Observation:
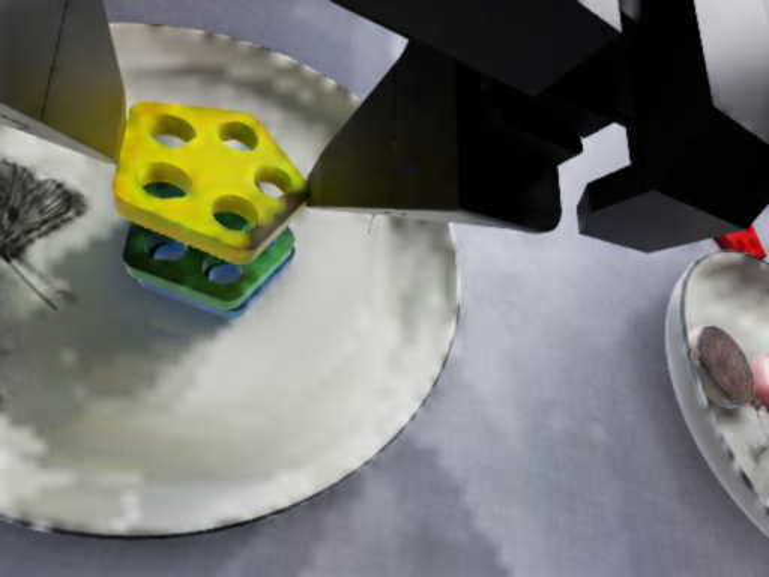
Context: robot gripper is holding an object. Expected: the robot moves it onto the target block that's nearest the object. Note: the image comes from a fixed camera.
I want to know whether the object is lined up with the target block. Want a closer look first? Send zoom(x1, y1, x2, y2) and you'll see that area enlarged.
zoom(40, 10, 360, 330)
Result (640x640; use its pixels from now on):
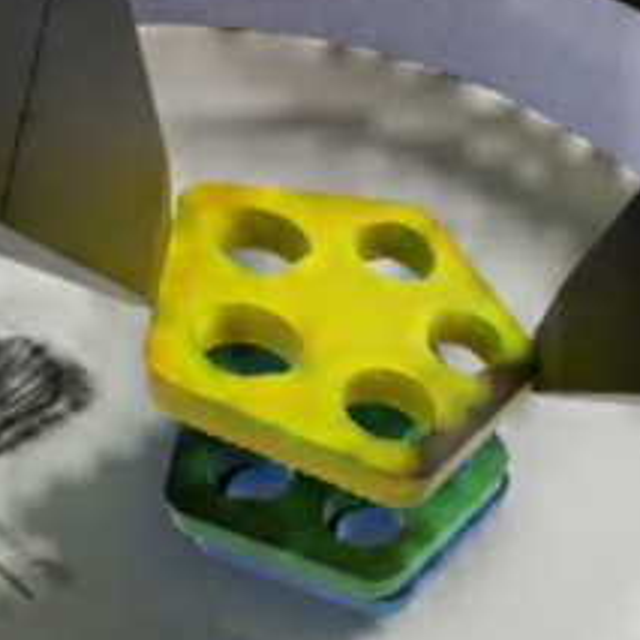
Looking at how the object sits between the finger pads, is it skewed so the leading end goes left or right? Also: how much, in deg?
0.0°
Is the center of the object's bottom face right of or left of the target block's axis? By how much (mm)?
0.6 mm right
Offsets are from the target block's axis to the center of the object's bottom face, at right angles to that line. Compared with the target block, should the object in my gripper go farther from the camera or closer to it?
It should go closer to the camera.
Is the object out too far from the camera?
Yes
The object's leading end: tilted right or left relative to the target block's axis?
left
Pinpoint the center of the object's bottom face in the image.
[348, 350]
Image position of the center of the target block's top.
[343, 433]
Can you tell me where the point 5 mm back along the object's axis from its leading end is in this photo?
[353, 328]
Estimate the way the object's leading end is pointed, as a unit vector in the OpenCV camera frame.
[-0.47, 0.45, 0.75]
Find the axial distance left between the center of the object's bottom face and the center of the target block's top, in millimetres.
18.3
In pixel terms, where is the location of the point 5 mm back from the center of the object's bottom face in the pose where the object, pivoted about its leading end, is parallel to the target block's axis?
[348, 328]
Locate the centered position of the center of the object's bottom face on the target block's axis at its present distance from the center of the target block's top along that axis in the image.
[343, 367]
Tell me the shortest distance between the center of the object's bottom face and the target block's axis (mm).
3.3
